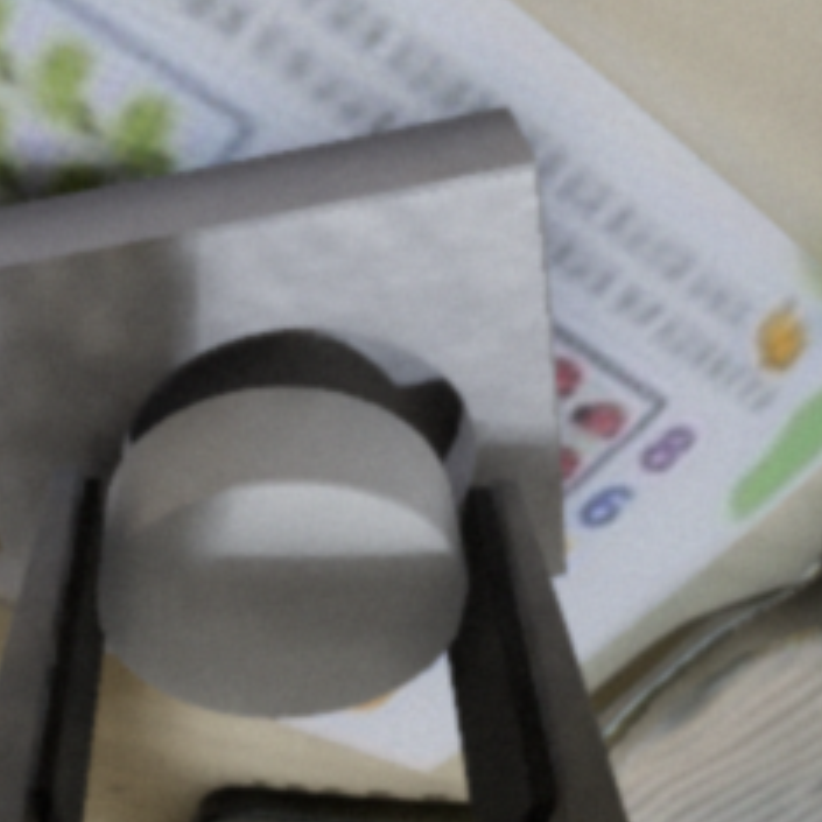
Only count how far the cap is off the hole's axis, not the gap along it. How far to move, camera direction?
4.9 mm toward the camera.
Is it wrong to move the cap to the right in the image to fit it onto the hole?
No
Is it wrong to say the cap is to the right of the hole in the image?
Yes
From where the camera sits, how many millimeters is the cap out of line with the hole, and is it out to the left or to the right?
3.8 mm, to the left
